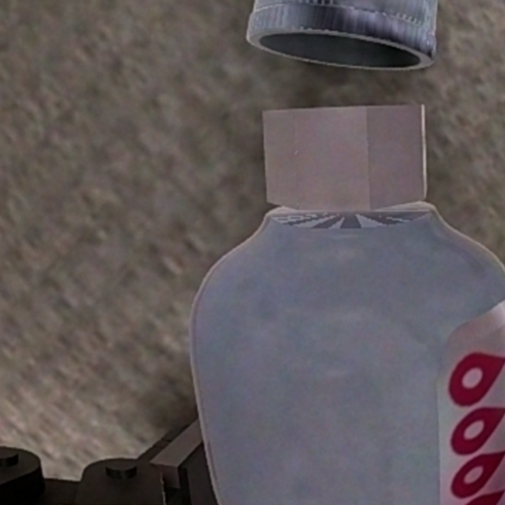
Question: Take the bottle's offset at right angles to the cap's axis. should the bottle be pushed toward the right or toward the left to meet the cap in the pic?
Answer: toward the left

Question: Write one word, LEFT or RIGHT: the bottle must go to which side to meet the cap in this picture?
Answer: LEFT

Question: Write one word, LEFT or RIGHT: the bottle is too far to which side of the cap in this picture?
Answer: RIGHT

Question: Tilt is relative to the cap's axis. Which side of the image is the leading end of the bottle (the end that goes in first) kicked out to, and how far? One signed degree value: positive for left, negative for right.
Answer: 9.1°

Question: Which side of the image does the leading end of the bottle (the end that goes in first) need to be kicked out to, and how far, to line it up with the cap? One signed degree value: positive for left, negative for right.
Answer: -9.1°

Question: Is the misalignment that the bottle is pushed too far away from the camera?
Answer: No

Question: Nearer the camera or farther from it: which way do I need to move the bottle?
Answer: Farther from it.

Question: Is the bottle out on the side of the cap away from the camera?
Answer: No

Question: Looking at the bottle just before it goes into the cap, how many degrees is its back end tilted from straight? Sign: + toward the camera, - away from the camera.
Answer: -3.0°
